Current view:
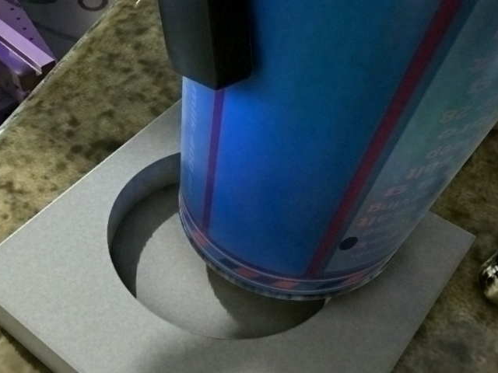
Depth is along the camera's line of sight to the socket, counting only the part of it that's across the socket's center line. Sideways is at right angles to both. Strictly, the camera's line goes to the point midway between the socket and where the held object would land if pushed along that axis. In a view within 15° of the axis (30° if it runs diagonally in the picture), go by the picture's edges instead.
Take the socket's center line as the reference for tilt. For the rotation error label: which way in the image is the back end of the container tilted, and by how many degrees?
Left, 2°
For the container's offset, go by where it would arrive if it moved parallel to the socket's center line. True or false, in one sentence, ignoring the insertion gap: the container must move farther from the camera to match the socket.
False, it must not move farther from the camera.
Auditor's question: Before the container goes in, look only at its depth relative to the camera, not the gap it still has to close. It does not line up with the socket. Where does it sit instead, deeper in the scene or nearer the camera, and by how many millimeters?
Deeper in the scene, 17.2 mm
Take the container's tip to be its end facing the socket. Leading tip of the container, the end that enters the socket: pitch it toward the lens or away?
Toward the lens
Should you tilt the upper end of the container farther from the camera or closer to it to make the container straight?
farther
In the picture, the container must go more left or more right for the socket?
More left
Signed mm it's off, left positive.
-16.7 mm
